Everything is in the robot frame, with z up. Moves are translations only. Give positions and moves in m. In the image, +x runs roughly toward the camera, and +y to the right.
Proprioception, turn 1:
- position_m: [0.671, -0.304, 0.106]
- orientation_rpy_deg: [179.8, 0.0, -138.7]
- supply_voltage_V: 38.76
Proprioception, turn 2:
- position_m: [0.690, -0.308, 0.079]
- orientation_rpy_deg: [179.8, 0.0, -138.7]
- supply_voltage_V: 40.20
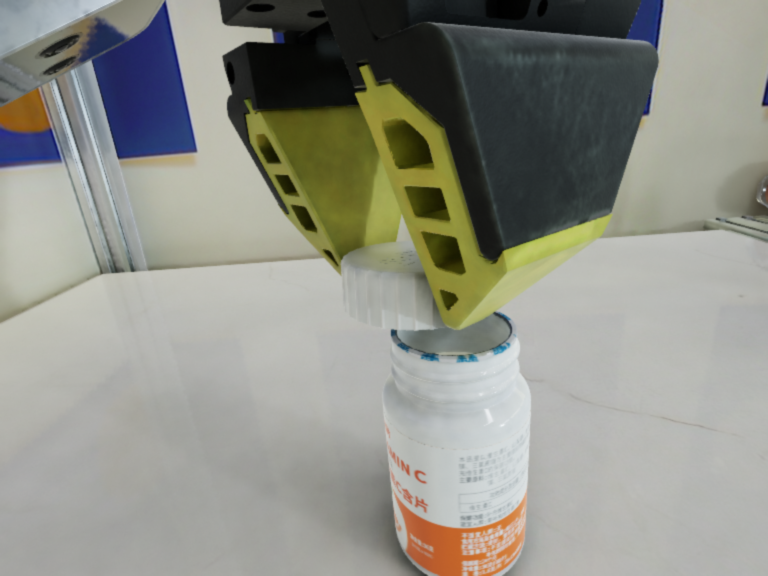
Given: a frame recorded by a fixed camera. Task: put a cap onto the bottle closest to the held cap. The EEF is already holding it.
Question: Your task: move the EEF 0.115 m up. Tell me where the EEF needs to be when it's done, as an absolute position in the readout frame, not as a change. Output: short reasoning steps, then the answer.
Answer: Now at [0.690, -0.308, 0.079]
Move by [0.000, 0.000, 0.115]
x: 0.690 + 0.000 = 0.690
y: -0.308 + 0.000 = -0.308
z: 0.079 + 0.115 = 0.194
Answer: [0.690, -0.308, 0.194]
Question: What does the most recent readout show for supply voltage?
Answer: 40.20 V
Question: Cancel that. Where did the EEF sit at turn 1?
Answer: [0.671, -0.304, 0.106]
